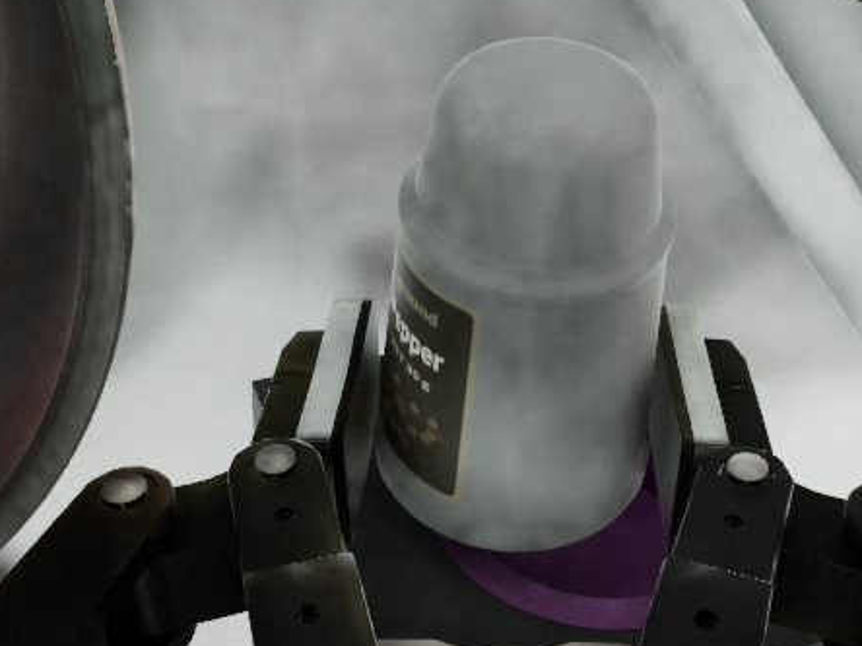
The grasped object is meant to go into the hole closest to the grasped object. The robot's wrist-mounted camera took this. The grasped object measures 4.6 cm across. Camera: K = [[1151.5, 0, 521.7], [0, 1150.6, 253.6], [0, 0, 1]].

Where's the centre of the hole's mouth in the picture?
(592, 489)

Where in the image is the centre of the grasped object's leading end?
(511, 437)

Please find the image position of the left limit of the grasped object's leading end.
(377, 416)

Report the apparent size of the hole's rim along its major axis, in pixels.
276

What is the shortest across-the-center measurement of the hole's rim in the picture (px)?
193

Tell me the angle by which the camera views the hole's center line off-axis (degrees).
46.2

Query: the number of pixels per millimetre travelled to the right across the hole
5.8

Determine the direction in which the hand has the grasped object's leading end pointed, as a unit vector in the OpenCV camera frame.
[-0.08, 0.76, 0.65]

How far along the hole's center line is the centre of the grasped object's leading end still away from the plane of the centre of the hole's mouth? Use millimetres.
10.0 mm

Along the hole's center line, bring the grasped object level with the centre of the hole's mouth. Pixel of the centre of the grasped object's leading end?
(506, 480)

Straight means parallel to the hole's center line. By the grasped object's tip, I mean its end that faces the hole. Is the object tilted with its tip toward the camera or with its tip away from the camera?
It's tilted 7.6° with its tip away from the camera.

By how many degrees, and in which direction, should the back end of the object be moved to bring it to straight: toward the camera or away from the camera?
7.6°, away from the camera

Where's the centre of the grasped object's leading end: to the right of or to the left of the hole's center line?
Left

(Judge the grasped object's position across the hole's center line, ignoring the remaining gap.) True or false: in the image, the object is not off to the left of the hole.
False
